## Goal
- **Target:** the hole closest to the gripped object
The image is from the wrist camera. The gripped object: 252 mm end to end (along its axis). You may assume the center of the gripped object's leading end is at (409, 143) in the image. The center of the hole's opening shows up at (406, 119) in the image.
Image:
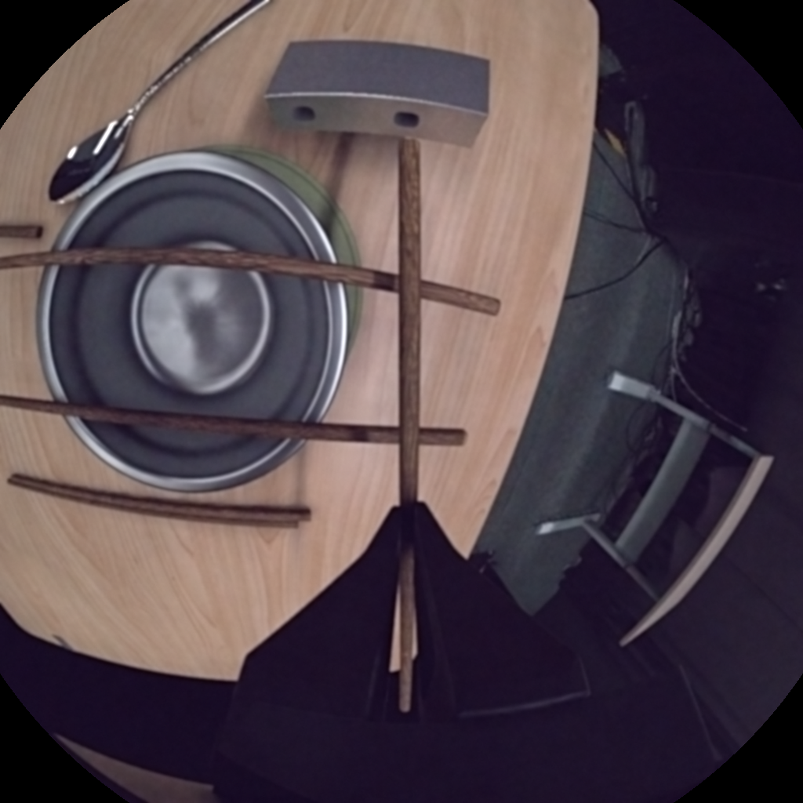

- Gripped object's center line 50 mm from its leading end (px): (409, 274)
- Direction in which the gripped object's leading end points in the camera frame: [0.00, -0.99, -0.13]
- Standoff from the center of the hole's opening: 11.8 mm
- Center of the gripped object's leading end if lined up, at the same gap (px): (402, 143)
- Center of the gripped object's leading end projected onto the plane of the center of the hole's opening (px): (412, 120)
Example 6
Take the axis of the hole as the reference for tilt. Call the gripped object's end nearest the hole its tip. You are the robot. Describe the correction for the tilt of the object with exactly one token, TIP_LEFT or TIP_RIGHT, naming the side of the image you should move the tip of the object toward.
TIP_RIGHT
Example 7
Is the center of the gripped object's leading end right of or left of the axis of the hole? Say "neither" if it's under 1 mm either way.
Right
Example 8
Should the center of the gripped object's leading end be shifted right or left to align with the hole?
Left
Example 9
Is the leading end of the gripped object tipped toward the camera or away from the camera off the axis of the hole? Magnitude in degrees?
Away, 1°
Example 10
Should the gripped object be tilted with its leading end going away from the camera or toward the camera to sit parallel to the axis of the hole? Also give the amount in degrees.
Toward, 1°
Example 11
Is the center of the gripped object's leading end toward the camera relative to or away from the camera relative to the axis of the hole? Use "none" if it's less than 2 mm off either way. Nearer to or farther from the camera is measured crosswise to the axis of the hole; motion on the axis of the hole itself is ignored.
none
